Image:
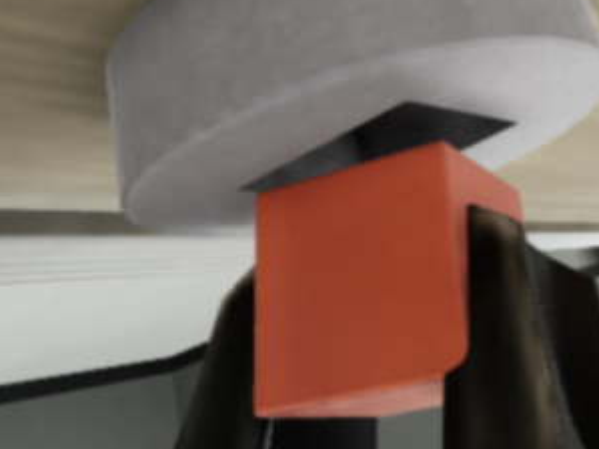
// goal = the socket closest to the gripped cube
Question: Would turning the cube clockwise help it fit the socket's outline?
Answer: No.
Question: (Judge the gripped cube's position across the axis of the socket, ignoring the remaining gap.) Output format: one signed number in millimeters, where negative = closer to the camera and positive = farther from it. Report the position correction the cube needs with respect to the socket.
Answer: -1.7
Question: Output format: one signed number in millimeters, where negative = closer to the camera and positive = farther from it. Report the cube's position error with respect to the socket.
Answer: 1.7
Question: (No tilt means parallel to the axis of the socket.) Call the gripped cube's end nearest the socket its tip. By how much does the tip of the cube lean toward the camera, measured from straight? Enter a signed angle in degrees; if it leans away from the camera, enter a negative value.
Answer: -5°
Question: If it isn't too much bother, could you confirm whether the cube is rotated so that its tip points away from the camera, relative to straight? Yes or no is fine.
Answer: Yes
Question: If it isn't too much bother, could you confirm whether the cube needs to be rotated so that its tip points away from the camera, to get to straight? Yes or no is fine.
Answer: No
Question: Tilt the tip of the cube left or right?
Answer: Left
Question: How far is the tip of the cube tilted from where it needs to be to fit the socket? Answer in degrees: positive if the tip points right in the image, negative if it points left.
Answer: +9°
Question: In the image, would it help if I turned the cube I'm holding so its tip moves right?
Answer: No
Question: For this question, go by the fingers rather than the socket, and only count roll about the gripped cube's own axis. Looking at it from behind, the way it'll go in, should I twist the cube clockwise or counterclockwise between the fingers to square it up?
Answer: counterclockwise
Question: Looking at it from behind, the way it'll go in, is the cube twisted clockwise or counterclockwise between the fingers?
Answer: clockwise
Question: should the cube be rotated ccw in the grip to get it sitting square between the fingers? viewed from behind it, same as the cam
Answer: yes
